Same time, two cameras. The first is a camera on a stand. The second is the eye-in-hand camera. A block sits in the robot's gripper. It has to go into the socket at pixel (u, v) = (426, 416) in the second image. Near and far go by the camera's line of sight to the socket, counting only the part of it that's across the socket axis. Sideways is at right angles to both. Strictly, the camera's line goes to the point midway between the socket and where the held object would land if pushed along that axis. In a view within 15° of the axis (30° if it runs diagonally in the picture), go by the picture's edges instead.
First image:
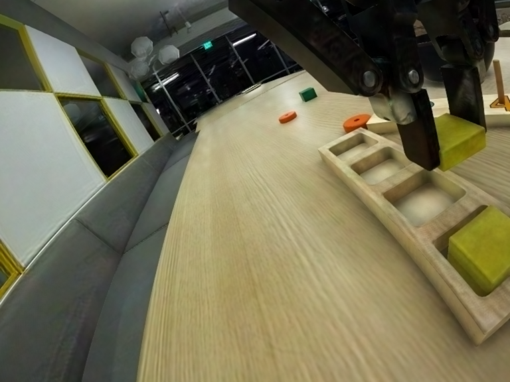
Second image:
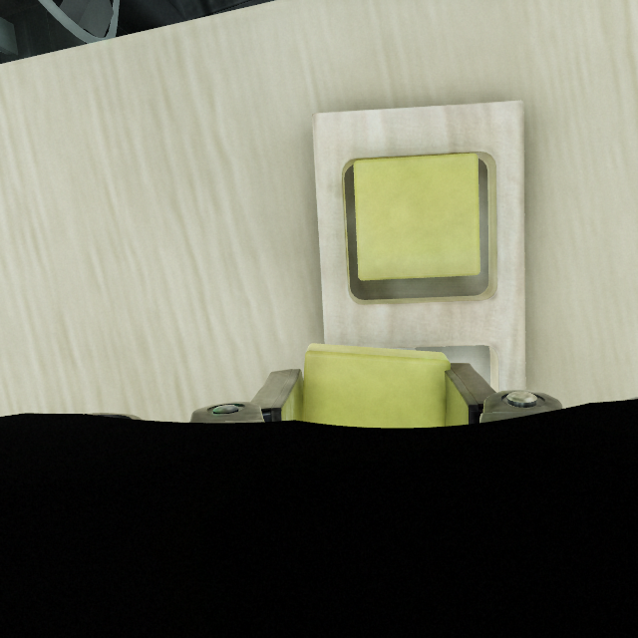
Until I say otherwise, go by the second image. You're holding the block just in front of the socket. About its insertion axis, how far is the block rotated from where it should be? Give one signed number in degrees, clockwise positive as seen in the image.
+6°

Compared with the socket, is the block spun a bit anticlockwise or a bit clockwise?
clockwise

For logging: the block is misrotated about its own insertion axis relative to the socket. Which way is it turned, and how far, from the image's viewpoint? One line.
clockwise 6 degrees

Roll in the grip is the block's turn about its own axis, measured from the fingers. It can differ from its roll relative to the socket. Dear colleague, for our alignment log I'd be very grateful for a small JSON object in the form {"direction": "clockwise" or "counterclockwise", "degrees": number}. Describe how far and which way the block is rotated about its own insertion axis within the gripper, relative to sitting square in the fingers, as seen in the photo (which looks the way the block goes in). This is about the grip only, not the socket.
{"direction": "clockwise", "degrees": 7}

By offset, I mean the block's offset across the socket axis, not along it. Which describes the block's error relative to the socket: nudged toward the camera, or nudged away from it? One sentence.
It's nudged toward the camera.

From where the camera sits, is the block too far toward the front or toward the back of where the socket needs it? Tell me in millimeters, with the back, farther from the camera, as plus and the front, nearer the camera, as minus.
-10.7 mm

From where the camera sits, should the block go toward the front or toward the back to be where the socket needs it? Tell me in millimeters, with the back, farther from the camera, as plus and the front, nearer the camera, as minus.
+10.7 mm

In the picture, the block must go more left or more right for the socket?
More right
